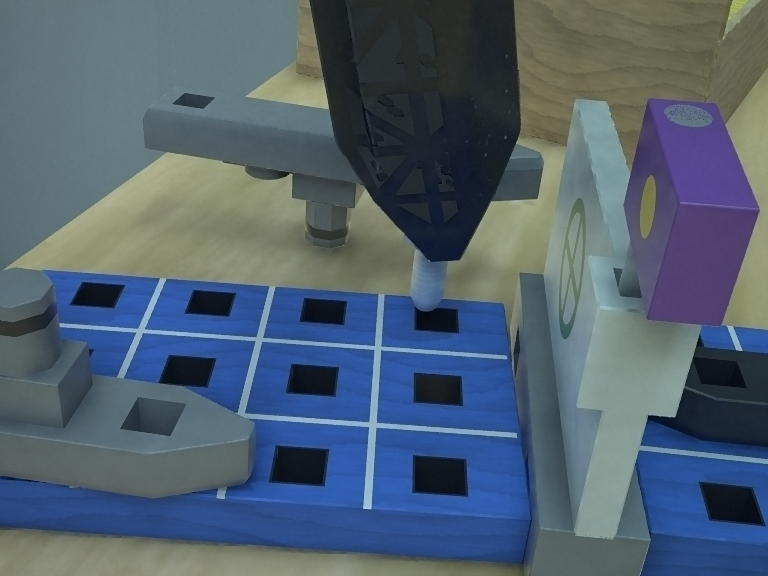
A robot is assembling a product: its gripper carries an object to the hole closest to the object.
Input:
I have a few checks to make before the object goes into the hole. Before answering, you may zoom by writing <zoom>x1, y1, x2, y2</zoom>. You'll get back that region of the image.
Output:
<zoom>380, 260, 490, 370</zoom>
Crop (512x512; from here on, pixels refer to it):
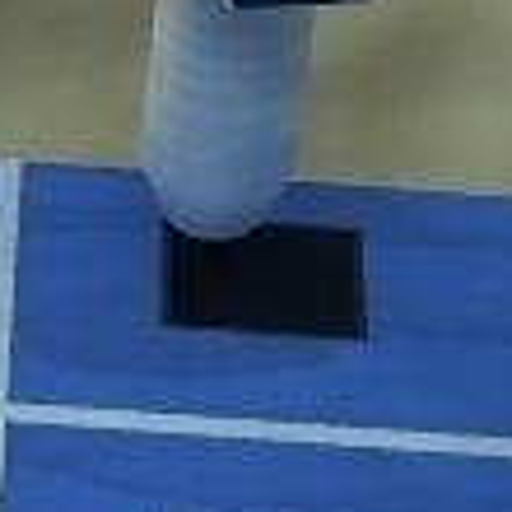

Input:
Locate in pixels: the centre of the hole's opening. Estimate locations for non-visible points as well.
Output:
(262, 277)

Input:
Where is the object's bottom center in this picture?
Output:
(210, 213)

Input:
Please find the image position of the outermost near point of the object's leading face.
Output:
(205, 251)

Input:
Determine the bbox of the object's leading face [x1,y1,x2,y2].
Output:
[147, 176, 272, 251]

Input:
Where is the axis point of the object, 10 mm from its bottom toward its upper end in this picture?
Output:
(235, 15)

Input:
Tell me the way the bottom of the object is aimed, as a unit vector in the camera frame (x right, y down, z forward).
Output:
[-0.08, 0.81, 0.59]

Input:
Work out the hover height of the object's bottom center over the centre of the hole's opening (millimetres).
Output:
3.0

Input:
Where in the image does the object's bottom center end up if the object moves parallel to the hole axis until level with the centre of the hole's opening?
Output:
(203, 274)

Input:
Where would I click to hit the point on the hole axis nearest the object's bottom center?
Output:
(269, 216)

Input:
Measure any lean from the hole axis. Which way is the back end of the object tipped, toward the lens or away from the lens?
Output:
Toward the lens

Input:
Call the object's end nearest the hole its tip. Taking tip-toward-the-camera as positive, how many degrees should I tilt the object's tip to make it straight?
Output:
4.1 degrees

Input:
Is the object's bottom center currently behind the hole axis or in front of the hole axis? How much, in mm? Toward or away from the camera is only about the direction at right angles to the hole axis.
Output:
0.3 mm in front

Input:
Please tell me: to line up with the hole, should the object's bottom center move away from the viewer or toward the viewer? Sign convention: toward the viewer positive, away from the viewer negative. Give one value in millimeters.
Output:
-0.3
